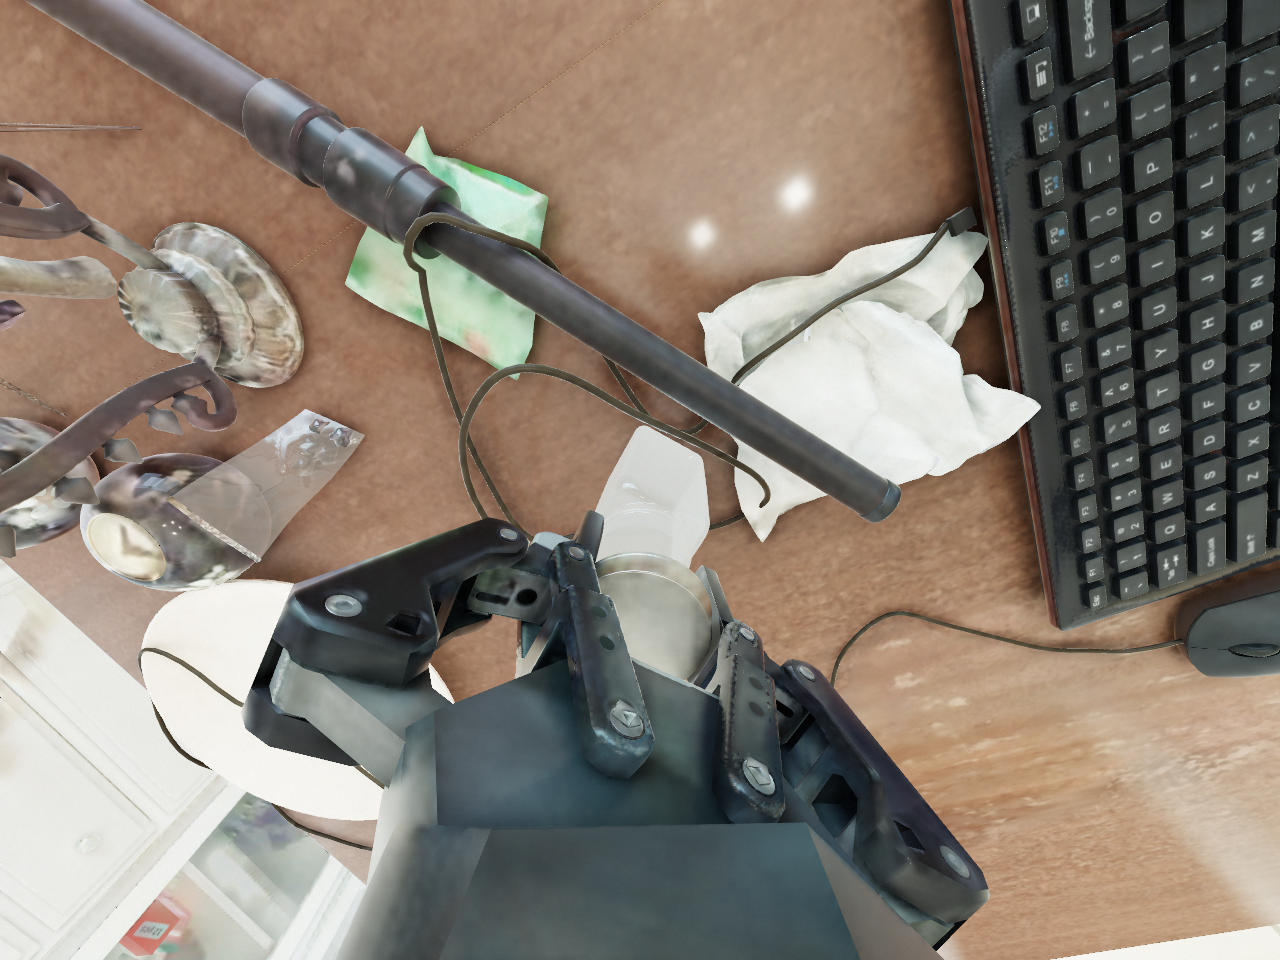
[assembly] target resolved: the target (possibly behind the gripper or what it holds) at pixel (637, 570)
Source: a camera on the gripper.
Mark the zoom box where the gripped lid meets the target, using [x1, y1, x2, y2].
[560, 490, 770, 700]
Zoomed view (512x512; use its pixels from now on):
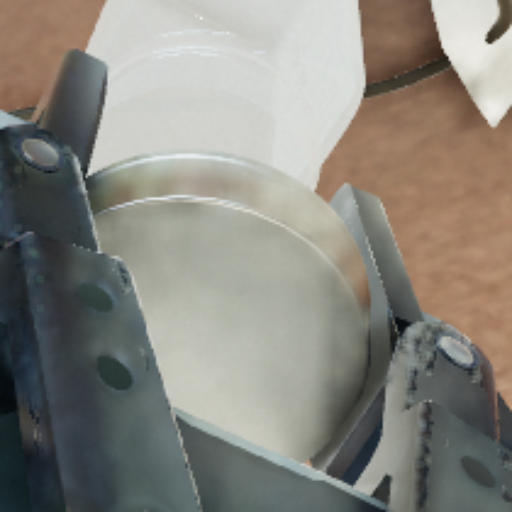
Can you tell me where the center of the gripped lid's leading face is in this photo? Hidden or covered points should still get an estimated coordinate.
[192, 300]
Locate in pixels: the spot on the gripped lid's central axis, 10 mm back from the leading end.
[188, 352]
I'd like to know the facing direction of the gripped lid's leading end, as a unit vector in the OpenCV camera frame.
[0.05, -0.35, 0.94]
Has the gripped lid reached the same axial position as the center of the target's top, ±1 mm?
no
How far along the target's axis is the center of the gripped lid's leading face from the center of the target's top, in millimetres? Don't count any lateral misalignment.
24 mm
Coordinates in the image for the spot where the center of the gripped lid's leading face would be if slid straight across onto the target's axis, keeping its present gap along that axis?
[175, 297]
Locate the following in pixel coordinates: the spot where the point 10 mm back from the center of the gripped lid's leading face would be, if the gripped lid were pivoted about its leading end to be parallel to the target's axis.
[186, 353]
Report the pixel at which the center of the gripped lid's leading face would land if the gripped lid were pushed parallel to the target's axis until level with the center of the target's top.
[204, 198]
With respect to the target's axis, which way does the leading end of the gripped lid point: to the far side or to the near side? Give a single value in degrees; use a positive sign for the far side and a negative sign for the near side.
2
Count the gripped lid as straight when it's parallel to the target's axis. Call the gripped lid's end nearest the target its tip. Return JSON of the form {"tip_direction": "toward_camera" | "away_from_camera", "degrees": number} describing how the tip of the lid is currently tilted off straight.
{"tip_direction": "away_from_camera", "degrees": 2}
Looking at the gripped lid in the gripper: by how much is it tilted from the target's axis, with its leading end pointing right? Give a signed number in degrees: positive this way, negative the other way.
-1
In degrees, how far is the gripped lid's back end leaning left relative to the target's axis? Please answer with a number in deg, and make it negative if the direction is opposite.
-1
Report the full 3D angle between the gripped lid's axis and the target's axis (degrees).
2
